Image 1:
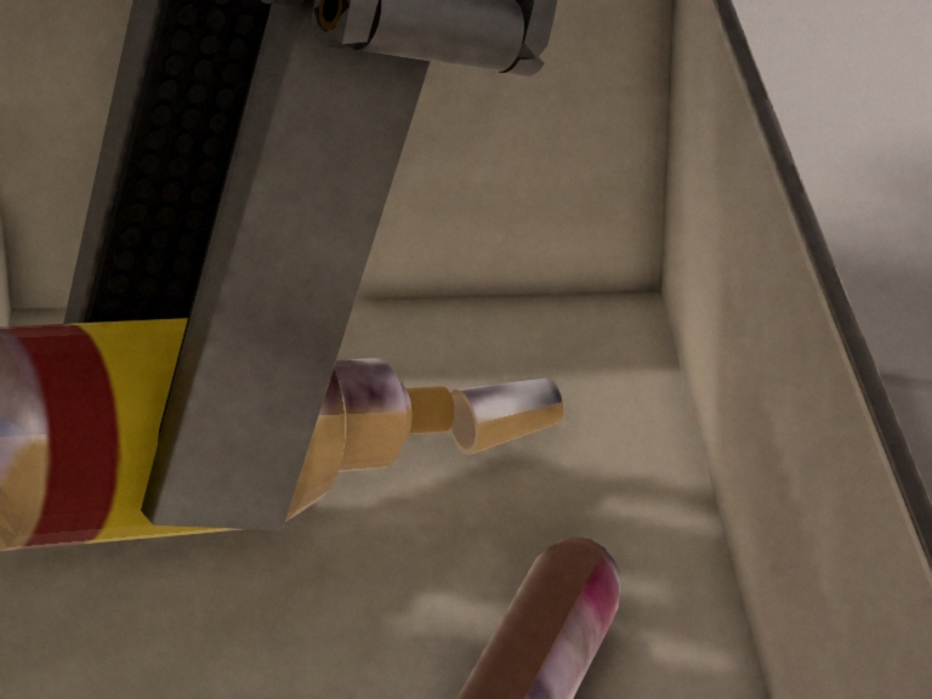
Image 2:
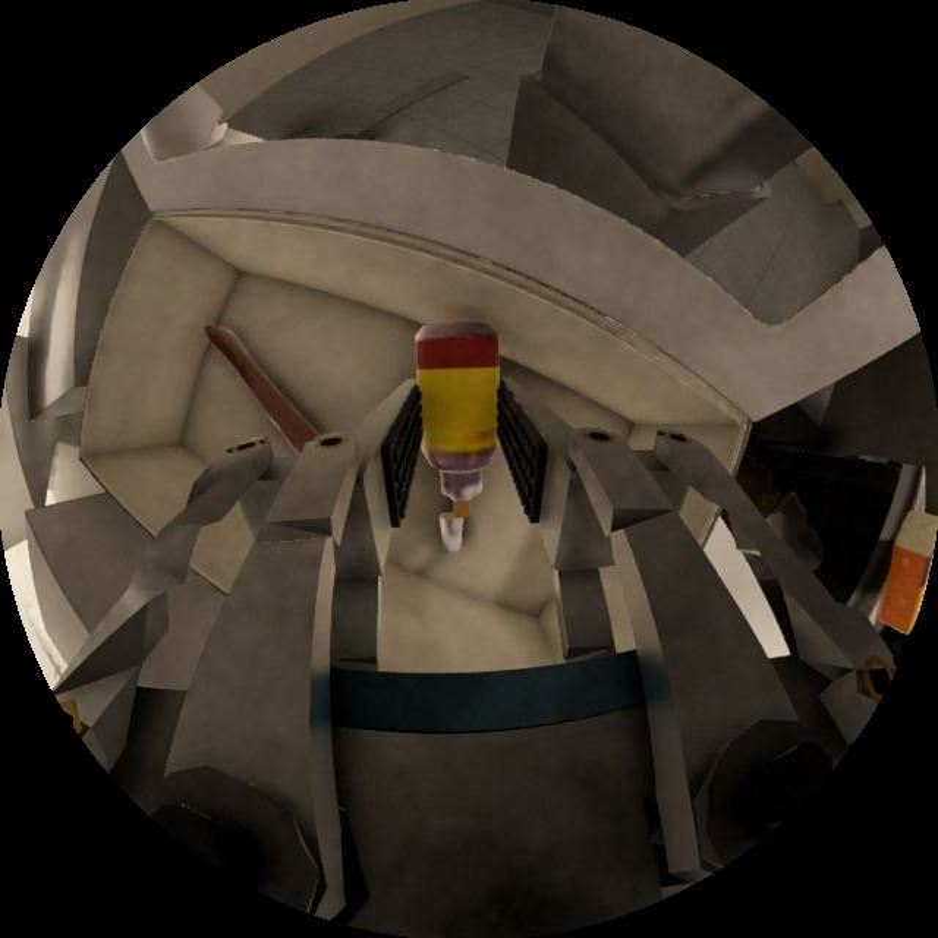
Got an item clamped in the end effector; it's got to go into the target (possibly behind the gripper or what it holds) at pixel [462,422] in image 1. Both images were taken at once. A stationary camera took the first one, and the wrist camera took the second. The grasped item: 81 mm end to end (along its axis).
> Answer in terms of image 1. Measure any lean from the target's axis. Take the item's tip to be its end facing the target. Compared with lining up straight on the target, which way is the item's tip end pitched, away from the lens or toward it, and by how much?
Away from the lens, 6°
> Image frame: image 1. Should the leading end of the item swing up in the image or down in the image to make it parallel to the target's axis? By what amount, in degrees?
Up, 8°
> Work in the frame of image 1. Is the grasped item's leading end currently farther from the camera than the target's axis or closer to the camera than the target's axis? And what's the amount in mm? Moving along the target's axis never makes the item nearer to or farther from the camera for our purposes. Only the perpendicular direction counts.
Farther, 4.3 mm
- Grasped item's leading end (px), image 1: [442, 409]
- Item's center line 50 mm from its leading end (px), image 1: [158, 428]
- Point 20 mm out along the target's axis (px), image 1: [349, 448]
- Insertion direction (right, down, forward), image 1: [0.88, -0.20, 0.43]
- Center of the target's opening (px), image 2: [451, 515]
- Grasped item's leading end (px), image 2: [462, 514]
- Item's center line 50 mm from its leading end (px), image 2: [458, 401]
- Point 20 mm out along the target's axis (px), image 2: [449, 471]
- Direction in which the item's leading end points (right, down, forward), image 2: [0.02, 0.94, 0.33]
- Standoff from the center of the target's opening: 0.8 mm
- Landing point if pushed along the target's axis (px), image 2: [462, 515]
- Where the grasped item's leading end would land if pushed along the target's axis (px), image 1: [447, 408]
